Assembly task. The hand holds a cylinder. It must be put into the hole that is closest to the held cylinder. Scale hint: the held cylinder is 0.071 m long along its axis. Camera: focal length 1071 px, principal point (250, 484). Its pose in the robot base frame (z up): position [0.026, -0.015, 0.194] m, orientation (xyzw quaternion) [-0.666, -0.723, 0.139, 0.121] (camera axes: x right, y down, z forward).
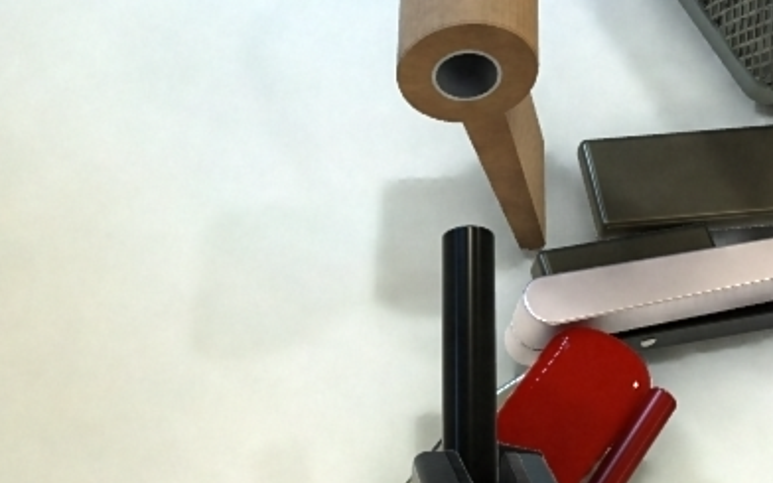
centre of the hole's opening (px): (466, 76)
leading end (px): (467, 235)
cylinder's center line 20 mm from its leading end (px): (468, 352)
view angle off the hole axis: 48°
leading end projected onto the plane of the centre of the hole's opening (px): (469, 102)

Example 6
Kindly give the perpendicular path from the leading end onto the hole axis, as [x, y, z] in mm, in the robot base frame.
[0.0, -1.6, 6.3]

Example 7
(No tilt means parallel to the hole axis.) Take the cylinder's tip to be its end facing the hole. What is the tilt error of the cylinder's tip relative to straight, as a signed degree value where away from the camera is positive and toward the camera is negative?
-12°

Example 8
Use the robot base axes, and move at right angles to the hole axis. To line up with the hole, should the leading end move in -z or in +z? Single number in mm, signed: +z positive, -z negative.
6

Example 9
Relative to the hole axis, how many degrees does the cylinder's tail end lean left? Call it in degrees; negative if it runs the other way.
-1

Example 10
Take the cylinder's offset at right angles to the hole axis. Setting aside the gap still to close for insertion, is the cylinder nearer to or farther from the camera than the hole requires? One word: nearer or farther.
farther

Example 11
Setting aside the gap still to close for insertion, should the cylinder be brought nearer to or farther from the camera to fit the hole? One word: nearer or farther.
nearer

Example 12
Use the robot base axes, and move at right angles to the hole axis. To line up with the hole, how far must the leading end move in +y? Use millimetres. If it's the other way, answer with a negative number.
-2

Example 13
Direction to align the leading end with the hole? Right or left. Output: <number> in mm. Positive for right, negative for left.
-1

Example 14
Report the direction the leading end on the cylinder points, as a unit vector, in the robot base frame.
[-0.98, -0.05, 0.20]
